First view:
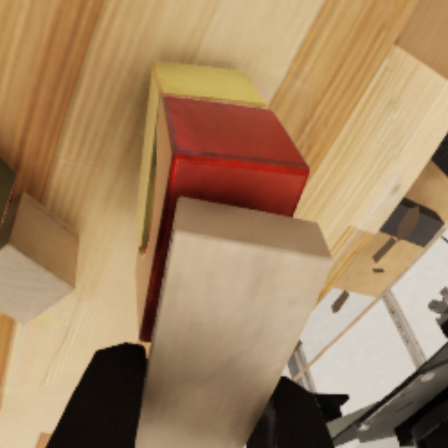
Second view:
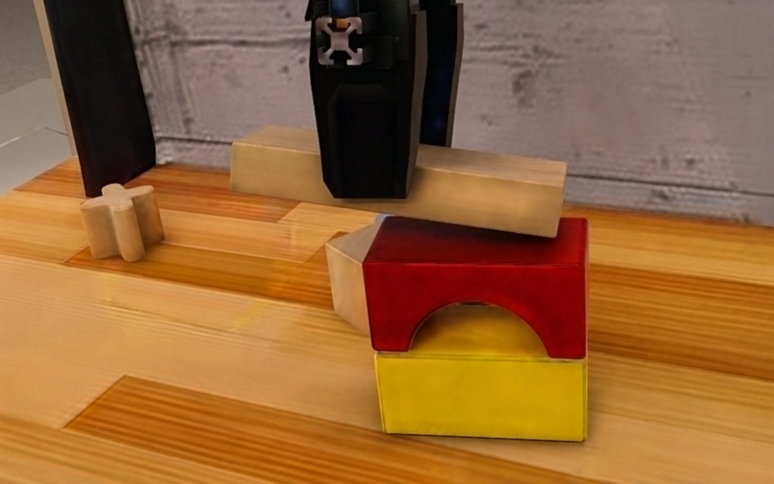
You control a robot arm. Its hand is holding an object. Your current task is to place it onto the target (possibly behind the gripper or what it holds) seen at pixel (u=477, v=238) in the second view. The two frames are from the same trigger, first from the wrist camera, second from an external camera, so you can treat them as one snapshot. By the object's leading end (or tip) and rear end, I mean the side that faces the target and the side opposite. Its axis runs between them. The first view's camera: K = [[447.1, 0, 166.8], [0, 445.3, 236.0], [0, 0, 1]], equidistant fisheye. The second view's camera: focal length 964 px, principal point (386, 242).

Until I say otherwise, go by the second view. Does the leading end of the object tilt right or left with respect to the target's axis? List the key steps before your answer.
Leading end at (398, 201)
10 mm back along its center line: (401, 167)
If it were straight, that would be at (395, 168)
The difference has a component of 6.3 px right
At about 3.62 px/mm, that's 6.3 / 3.62 = 1.7 mm
Its rear end leans asin(1.7 / 10) = 10° that way, so its leading end points left
Answer: Left

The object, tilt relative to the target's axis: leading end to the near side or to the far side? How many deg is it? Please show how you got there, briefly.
If it were straight, the object would be seen about 66° from end-on
It's seen about 75° from end-on
Its rear end leans 75 - 66 = 9° to the far side, so its leading end points to the near side
Answer: Near side, 9 degrees

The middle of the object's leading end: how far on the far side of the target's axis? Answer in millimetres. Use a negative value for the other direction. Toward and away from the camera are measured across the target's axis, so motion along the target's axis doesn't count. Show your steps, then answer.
The second view: leading end at (398, 201), target at (477, 238)
The first view: leading end at (205, 361), target at (214, 270)
Let g be the gap along the axis, d the offset away from the second view's camera, and s the offset to the right in the second view
s ≈ -21.3 mm
In the second view it looks 11.4 mm out along the axis: 0.89 g + 0.45 d + 0.02 s = 11.4
In the first view it looks -7.3 mm across the axis (right is positive): -0.98 d + 0.18 s = -7.3
Solving: g = 11.5 mm, d = 3.5 mm
Answer: 3.5

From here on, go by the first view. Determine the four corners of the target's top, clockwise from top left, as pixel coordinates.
(173, 152), (314, 169), (239, 345), (137, 344)

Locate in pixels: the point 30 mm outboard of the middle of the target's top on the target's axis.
(238, 378)

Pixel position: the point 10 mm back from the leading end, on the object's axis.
(204, 391)

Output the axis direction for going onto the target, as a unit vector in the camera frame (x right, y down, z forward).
[-0.08, -0.65, 0.76]

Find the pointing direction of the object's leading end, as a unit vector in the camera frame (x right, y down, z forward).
[0.09, -0.51, 0.85]

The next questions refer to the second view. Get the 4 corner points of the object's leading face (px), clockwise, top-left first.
(228, 192), (264, 170), (561, 211), (556, 238)

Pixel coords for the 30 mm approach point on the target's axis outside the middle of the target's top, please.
(471, 138)

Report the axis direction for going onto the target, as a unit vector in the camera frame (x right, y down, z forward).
[0.09, 0.89, 0.45]

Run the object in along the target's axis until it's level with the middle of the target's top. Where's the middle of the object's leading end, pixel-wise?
(401, 238)

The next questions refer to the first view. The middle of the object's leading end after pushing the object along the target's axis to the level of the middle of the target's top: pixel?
(199, 326)
